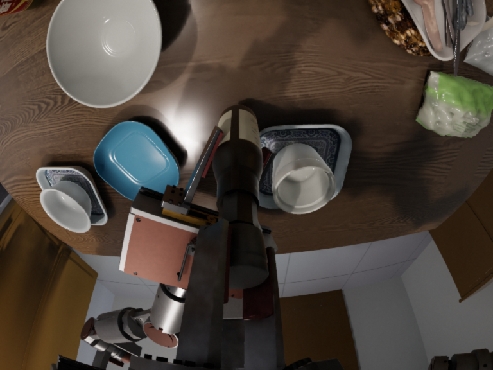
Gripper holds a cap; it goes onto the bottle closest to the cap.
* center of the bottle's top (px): (238, 232)
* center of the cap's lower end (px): (237, 239)
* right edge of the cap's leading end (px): (263, 238)
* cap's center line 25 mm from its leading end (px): (240, 275)
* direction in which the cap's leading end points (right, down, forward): [-0.09, -0.64, 0.76]
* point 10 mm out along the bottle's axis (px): (238, 246)
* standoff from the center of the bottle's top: 5.3 mm
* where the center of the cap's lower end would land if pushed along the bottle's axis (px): (237, 232)
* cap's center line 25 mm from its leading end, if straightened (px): (238, 276)

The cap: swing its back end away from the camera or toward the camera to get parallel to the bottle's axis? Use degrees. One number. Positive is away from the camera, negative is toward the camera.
+1
